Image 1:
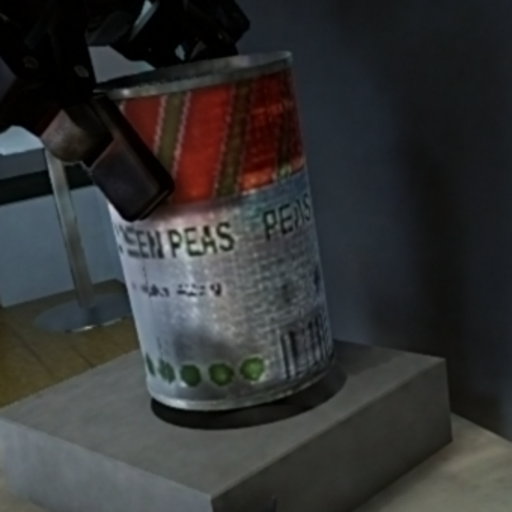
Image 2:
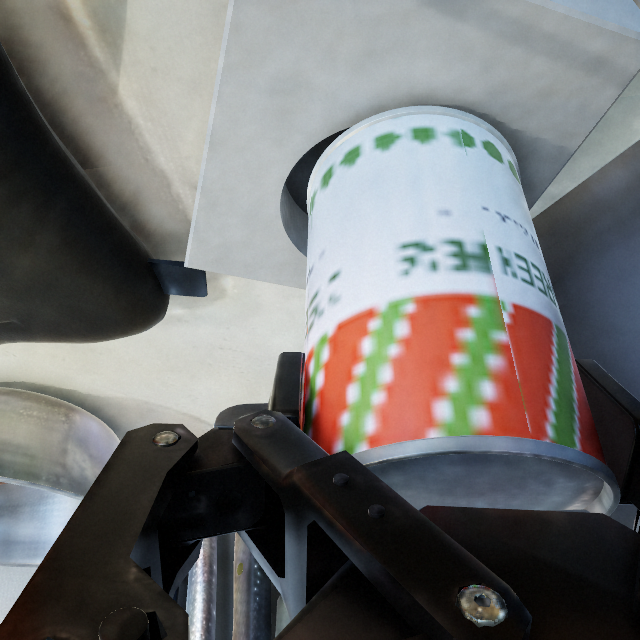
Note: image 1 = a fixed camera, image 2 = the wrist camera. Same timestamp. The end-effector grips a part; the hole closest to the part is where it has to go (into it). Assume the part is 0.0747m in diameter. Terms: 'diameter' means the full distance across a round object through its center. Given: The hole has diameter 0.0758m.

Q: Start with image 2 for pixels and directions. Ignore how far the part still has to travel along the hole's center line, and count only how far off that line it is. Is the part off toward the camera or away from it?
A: toward

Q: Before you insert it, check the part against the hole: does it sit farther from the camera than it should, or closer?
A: Closer

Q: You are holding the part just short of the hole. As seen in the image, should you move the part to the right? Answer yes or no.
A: No

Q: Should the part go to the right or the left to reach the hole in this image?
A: The left

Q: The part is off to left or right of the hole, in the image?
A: Right
